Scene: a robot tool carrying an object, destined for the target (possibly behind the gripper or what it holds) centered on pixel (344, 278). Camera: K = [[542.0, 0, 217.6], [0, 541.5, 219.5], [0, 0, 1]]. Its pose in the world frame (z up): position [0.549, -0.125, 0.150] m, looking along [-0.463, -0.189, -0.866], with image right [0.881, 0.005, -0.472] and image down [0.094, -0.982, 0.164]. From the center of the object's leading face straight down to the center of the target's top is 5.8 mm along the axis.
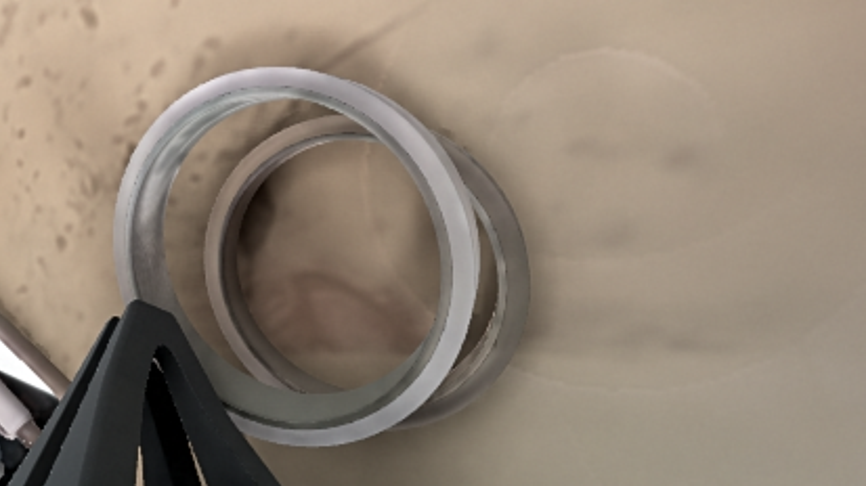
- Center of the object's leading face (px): (288, 251)
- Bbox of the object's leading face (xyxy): [146, 72, 478, 415]
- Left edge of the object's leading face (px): (146, 233)
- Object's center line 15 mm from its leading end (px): (265, 263)
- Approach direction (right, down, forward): [0.47, -0.16, 0.87]
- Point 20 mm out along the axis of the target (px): (321, 300)
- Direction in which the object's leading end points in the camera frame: [0.48, -0.15, 0.87]
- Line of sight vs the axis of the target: 21.9°
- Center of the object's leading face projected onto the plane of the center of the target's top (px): (295, 246)
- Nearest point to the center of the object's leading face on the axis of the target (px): (338, 284)
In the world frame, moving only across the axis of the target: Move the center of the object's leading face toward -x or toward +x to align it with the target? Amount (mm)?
+x, 13.9 mm
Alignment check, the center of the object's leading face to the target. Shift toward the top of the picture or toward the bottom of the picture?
Down
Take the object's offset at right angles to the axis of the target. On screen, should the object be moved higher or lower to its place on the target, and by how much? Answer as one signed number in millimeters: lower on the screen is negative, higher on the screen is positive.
-7.2 mm
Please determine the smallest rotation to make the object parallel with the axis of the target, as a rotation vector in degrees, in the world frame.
[1, 0, 0]
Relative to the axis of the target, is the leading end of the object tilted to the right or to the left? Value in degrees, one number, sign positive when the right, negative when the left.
0.2
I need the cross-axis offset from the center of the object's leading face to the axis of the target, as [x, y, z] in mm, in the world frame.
[13.9, -7.2, 0.0]
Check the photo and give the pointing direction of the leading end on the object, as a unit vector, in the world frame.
[0.00, -0.01, -1.00]
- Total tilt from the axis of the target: 0.8°
